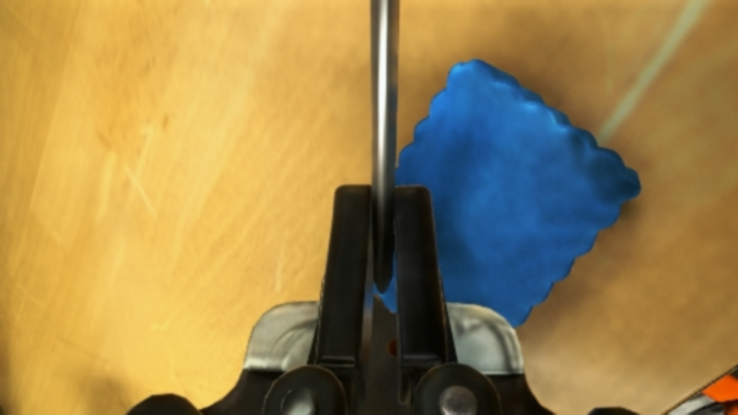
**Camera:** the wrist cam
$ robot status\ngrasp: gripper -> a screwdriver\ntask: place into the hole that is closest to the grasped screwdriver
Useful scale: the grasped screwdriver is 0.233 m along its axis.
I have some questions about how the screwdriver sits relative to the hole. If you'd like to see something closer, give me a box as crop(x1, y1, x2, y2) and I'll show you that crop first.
crop(250, 155, 510, 415)
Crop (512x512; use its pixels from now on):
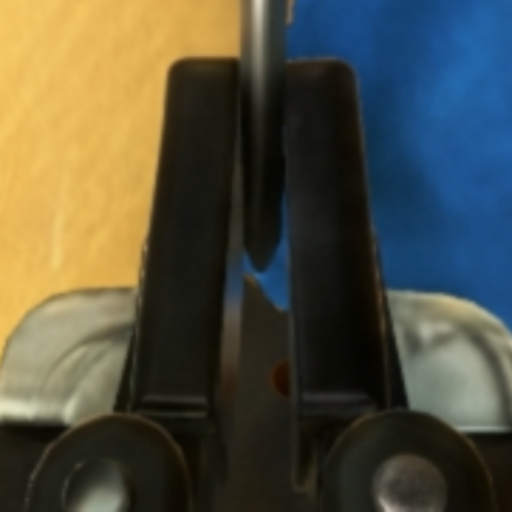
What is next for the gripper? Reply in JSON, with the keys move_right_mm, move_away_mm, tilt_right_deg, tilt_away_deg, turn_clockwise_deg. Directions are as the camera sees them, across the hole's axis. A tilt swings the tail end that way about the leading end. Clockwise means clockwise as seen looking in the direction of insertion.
{"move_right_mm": 4.7, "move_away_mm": 4.4, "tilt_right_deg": 2, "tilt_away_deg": -6, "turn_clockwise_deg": 0}
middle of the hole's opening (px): (294, 378)
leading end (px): (261, 268)
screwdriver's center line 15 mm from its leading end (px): (259, 161)
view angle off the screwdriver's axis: 47°
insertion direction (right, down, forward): [0.01, 0.79, 0.62]
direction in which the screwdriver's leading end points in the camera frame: [0.03, 0.85, 0.53]
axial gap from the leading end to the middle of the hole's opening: 27 mm
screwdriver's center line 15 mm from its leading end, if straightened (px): (262, 171)
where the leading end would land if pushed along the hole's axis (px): (259, 404)
